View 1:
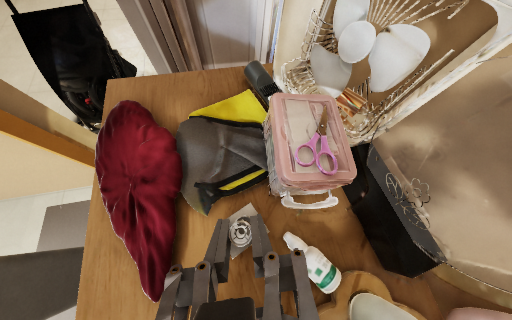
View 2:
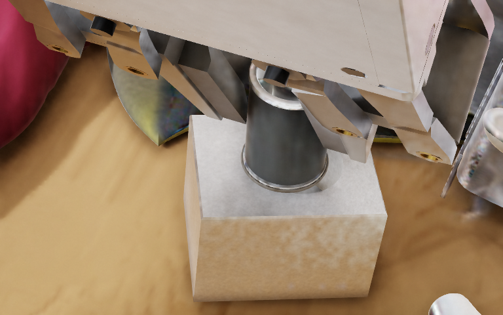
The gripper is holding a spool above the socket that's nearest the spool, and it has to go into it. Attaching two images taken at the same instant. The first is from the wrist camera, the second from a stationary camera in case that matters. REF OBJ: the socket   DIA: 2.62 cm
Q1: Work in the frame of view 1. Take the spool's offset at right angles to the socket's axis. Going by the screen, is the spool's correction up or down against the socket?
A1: The correction is up on the screen.
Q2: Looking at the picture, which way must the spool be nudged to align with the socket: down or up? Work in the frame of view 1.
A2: Up
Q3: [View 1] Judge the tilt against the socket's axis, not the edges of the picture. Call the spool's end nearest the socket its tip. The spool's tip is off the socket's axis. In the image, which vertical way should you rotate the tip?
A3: Down
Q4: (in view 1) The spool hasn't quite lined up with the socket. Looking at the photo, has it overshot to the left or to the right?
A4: It has overshot to the left.
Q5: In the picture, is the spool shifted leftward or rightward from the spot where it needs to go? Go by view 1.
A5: It's shifted leftward.
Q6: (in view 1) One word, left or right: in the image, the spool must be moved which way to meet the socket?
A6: right
